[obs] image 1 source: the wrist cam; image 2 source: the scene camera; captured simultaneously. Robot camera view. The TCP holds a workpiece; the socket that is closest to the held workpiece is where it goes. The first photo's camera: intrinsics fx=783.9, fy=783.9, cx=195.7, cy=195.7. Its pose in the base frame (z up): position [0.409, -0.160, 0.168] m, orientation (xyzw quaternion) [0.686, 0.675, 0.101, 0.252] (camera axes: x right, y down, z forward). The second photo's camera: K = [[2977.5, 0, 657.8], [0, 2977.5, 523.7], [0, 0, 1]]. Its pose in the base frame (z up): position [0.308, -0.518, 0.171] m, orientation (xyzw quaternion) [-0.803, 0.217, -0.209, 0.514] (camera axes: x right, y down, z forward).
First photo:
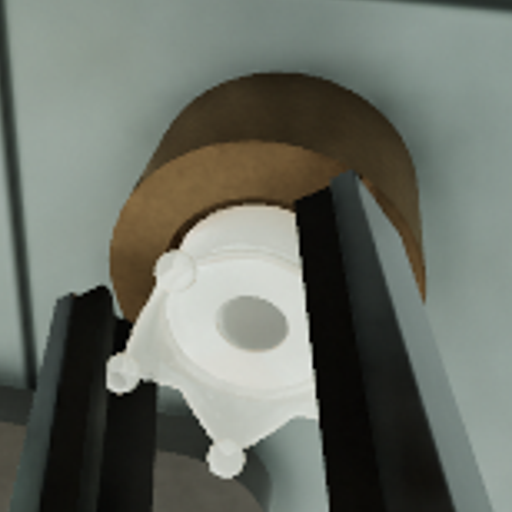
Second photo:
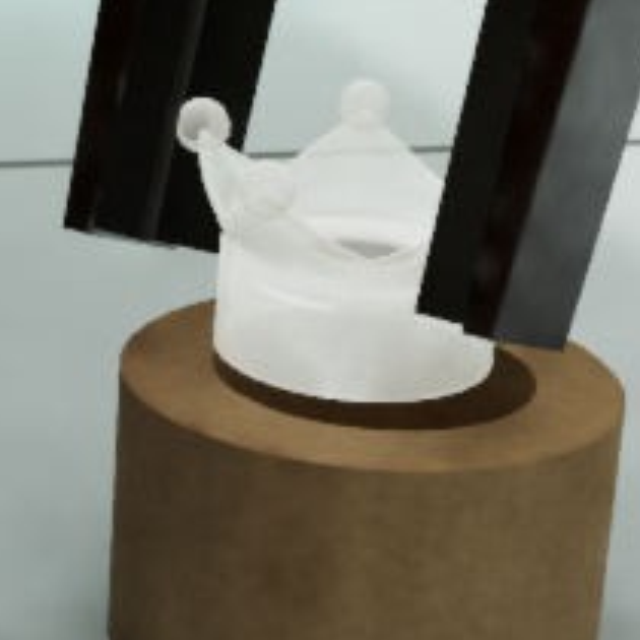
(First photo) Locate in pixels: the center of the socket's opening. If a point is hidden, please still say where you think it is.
[261, 286]

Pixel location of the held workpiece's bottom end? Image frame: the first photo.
[261, 281]

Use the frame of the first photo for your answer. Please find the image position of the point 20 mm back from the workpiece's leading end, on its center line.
[247, 341]

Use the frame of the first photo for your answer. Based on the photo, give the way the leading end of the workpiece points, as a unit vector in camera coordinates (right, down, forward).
[0.21, -0.48, 0.85]

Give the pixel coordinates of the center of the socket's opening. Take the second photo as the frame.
[375, 370]

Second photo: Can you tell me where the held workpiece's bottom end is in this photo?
[353, 351]

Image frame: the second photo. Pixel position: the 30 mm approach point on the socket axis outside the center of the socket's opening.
[392, 164]

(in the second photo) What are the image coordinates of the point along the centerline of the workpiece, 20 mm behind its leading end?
[365, 214]

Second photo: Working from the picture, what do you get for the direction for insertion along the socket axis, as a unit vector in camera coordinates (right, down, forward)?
[-0.11, 0.92, 0.38]

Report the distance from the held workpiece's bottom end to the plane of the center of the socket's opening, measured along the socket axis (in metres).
0.0029

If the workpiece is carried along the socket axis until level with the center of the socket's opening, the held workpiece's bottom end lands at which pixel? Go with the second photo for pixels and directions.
[352, 371]

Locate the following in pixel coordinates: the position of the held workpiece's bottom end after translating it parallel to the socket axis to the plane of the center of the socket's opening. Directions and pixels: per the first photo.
[263, 274]

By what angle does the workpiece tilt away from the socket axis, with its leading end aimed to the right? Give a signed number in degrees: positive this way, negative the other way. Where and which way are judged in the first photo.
+1

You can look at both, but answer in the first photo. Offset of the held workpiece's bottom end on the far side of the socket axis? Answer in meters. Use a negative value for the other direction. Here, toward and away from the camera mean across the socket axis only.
-0.0034

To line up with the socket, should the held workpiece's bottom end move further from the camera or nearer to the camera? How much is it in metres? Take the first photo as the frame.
0.0034 m further
